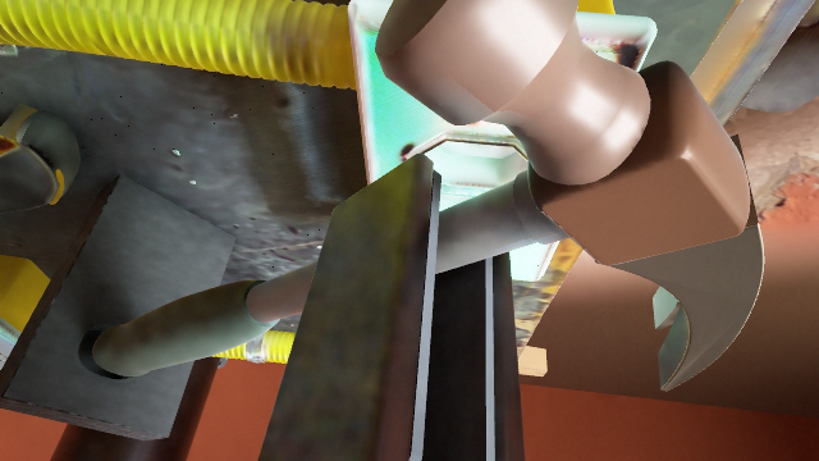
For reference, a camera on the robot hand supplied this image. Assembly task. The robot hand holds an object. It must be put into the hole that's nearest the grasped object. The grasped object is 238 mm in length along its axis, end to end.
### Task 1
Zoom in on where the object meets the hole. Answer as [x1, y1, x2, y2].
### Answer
[50, 210, 300, 460]
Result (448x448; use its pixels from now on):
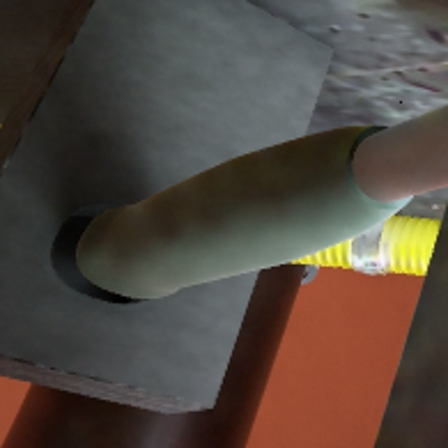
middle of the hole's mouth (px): (115, 254)
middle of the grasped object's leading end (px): (132, 254)
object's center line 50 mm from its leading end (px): (209, 229)
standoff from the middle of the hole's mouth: 0.9 cm
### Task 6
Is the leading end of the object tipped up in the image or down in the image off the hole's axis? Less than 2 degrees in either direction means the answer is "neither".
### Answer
neither
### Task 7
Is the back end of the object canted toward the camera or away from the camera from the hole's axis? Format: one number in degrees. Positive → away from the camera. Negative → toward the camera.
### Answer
-7
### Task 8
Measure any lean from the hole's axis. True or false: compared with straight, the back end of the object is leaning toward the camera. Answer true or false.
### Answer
true
